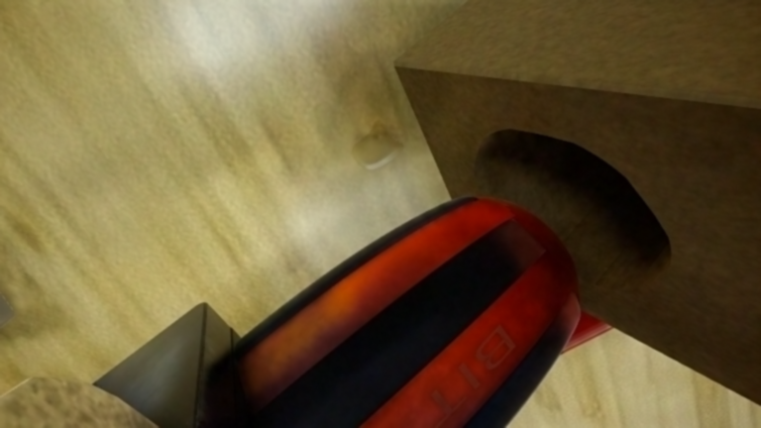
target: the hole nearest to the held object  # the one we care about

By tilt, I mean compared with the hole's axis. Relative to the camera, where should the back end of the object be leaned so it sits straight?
Toward the camera

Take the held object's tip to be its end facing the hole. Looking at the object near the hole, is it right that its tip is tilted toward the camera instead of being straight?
Yes

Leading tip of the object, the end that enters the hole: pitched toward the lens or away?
Toward the lens

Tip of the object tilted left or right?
Right

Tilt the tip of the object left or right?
Left

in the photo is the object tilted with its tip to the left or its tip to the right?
right
